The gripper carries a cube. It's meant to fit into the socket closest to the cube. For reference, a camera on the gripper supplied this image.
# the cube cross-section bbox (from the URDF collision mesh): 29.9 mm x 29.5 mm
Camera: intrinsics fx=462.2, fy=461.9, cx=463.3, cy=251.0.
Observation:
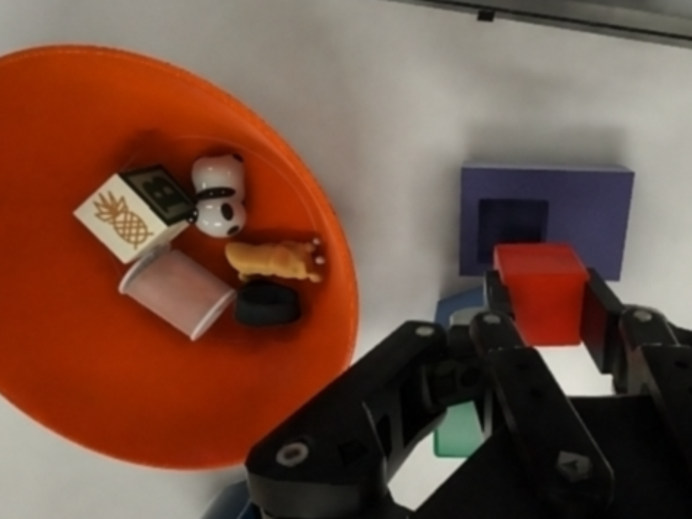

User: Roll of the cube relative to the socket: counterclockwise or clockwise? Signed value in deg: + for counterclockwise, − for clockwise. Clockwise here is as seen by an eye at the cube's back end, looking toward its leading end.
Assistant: +1
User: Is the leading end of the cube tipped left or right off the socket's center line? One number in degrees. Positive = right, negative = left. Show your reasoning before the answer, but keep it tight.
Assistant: Leading end at (530, 276)
30 mm back along its center line: (543, 313)
If it were straight, that would be at (537, 309)
The difference has a component of 5.2 px right
At about 2.93 px/mm, that's 5.2 / 2.93 = 1.8 mm
Its back end leans asin(1.8 / 30) = 3° that way, so its leading end points left
Answer: -3
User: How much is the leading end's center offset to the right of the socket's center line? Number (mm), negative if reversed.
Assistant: +3.8
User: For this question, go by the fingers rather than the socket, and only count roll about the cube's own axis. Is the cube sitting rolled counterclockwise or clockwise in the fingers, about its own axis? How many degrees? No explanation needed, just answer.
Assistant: counterclockwise, 1°
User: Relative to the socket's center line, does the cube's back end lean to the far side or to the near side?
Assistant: far side
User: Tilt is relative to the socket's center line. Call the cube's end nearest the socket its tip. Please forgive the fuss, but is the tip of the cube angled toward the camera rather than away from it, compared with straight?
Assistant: Yes
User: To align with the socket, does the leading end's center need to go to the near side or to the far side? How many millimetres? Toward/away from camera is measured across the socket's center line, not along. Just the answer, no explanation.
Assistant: near side, 11.5 mm
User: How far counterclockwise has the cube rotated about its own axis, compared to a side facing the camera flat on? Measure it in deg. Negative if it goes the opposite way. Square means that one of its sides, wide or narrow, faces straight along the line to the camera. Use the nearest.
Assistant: -21
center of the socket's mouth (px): (511, 232)
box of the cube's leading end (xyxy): [492, 242, 569, 308]
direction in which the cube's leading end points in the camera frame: [-0.03, -0.38, 0.92]
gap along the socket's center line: 27.3 mm
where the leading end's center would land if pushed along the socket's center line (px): (524, 254)
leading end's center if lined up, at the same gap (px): (515, 252)
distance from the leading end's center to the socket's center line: 12.1 mm
